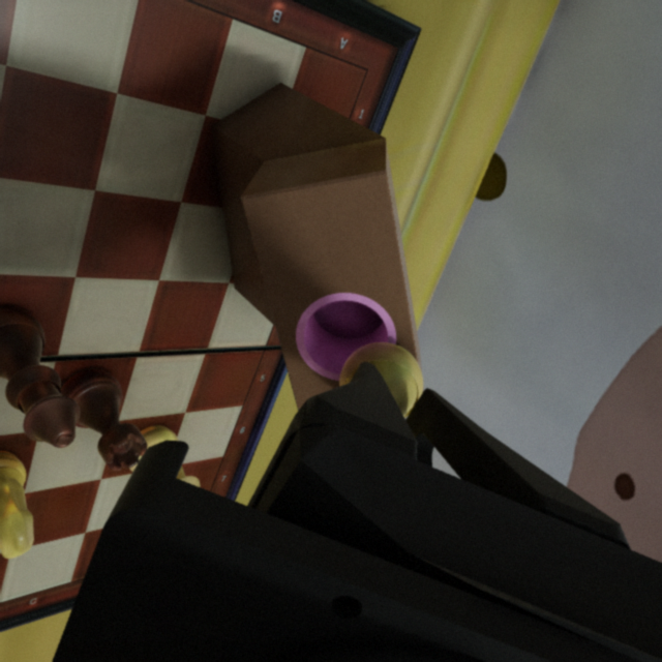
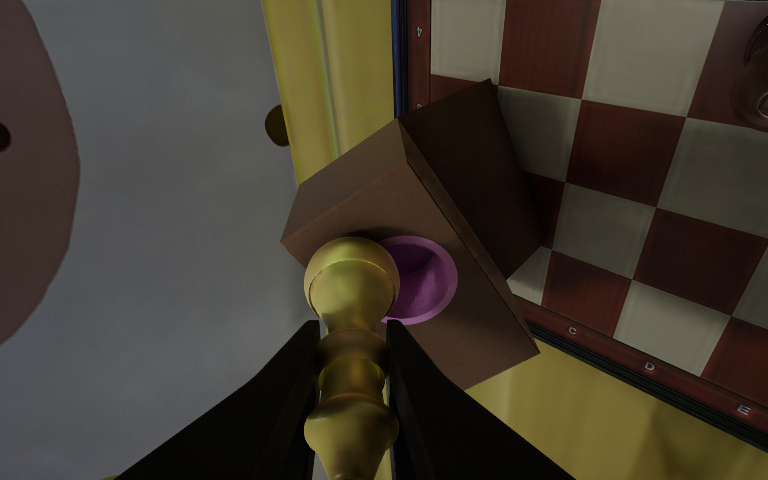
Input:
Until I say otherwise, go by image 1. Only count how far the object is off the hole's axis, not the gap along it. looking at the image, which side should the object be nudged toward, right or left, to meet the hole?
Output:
left

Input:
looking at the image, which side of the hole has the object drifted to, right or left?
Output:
right

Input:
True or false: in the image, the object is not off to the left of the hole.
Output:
True

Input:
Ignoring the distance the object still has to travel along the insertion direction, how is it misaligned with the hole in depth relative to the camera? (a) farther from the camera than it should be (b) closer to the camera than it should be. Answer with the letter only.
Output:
a

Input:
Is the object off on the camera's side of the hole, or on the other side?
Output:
the other side

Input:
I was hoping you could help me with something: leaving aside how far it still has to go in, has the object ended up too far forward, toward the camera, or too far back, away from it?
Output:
back
